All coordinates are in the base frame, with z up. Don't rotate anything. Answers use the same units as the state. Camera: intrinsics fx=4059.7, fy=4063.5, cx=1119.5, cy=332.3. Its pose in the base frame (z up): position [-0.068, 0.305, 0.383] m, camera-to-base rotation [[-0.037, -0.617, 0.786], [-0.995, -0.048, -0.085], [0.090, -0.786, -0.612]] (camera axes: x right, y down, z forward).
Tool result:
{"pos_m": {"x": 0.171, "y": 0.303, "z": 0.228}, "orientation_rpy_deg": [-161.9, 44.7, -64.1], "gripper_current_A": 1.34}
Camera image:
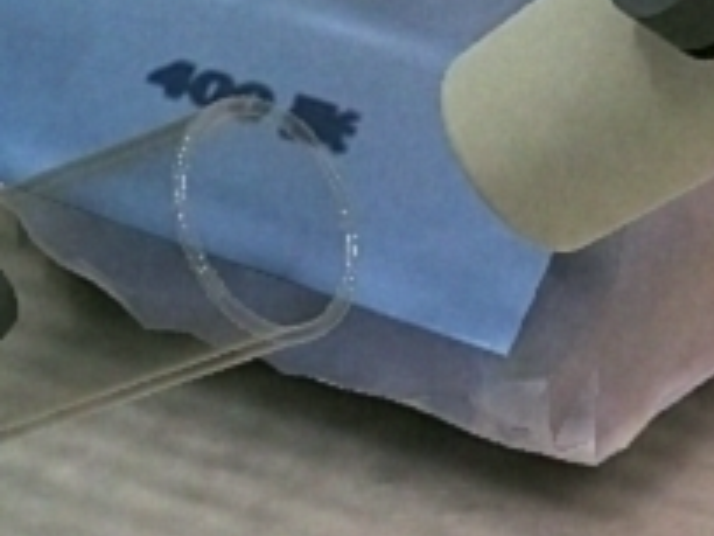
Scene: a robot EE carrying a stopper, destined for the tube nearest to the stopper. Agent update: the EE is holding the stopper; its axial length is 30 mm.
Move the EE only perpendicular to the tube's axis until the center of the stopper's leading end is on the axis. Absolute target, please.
{"x": 0.183, "y": 0.297, "z": 0.226}
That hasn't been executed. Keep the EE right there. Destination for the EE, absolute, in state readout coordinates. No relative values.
{"x": 0.171, "y": 0.303, "z": 0.228}
